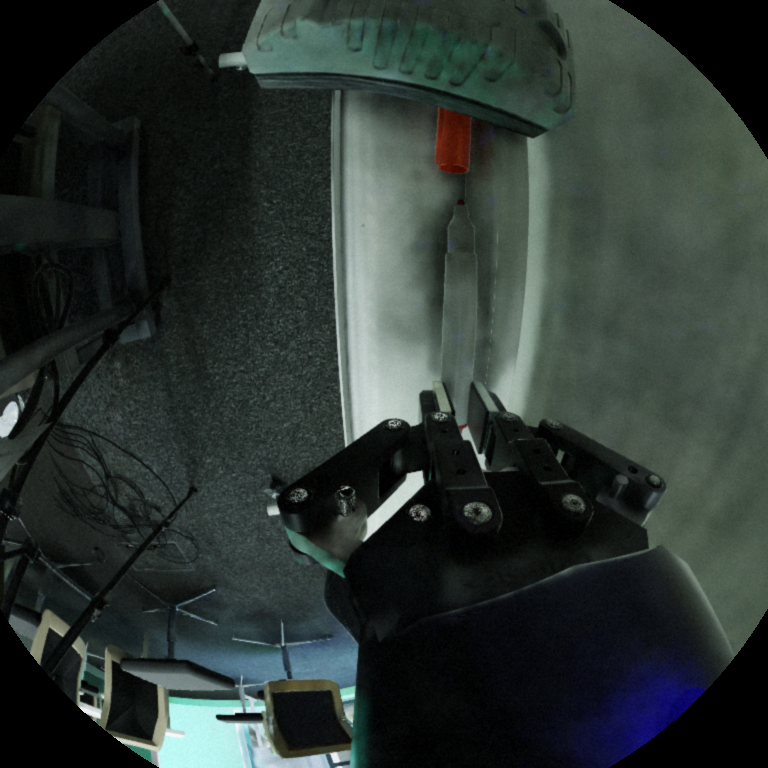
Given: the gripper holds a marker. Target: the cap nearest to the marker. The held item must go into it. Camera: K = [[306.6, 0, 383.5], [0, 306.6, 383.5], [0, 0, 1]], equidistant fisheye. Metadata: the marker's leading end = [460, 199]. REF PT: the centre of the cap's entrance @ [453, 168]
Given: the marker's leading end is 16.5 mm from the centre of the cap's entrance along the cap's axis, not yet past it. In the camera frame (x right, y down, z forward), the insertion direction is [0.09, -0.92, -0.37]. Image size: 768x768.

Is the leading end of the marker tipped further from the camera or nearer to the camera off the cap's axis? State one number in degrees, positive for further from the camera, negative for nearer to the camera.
+6
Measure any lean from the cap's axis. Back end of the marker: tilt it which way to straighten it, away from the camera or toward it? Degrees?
Away from the camera, 6°
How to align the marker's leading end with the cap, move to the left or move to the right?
left
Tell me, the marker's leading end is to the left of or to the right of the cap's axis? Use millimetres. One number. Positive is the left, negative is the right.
-5
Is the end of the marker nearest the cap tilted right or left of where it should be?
left
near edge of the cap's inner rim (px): [453, 164]
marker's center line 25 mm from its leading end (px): [461, 245]
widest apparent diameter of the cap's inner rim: 27 px
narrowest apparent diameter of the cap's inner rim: 8 px
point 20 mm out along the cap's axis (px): [450, 203]
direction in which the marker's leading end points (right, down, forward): [0.01, -0.97, -0.26]
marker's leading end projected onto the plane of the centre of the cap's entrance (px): [463, 170]
